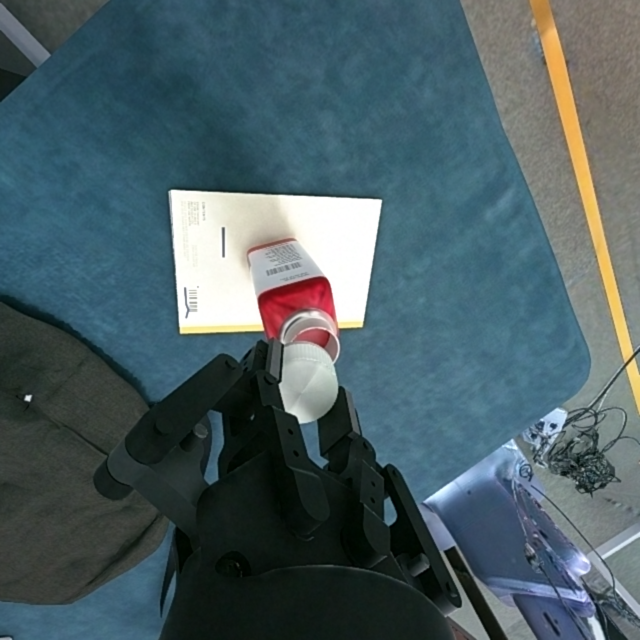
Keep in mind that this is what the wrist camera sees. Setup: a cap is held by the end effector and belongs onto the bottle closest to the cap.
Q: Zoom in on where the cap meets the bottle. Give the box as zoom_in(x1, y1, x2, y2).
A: zoom_in(170, 270, 370, 470)
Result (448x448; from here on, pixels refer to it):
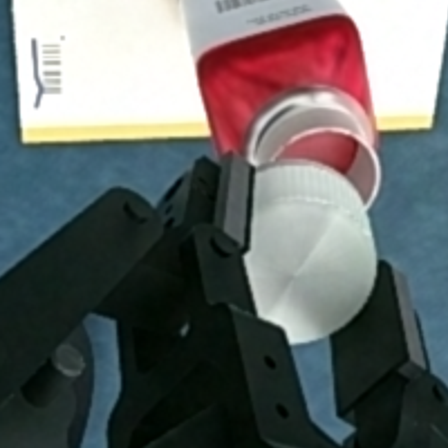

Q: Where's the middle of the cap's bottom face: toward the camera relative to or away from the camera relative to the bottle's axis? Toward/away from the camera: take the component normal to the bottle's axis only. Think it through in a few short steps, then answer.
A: Leading end at (288, 232), bottle at (322, 183)
Gap along the axis ≈ 24.6 mm
Pushed straight on, it lands at (272, 184)
Its miss has a component of 16.4 px toward the camera
Scale that way ≈ 3.04 px/mm
Offset = 16.4 / 3.04 = 5.4 mm
=> Toward

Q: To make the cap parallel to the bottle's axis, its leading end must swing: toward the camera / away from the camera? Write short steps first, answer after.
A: If it were straight, the cap would be seen about 34° from end-on
It's seen about 30° from end-on
Its rear end leans 34 - 30 = 4° toward the camera, so its leading end points away from the camera
=> Toward

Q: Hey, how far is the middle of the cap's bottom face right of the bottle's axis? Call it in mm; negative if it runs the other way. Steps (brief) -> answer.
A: Leading end at (288, 232), bottle at (322, 183)
Gap along the axis ≈ 24.6 mm
Pushed straight on, it lands at (272, 184)
Its miss has a component of 46.9 px left
Scale that way ≈ 3.57 px/mm
Offset = 46.9 / 3.57 = 13.1 mm
=> -13.1

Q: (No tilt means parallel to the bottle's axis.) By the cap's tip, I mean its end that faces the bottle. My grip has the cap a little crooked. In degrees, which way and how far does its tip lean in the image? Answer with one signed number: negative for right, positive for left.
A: -4°

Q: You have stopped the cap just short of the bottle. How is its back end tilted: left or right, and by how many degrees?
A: Left, 4°
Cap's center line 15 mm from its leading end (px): (293, 263)
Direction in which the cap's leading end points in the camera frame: [-0.13, -0.37, 0.92]
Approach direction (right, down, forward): [-0.22, -0.42, 0.88]
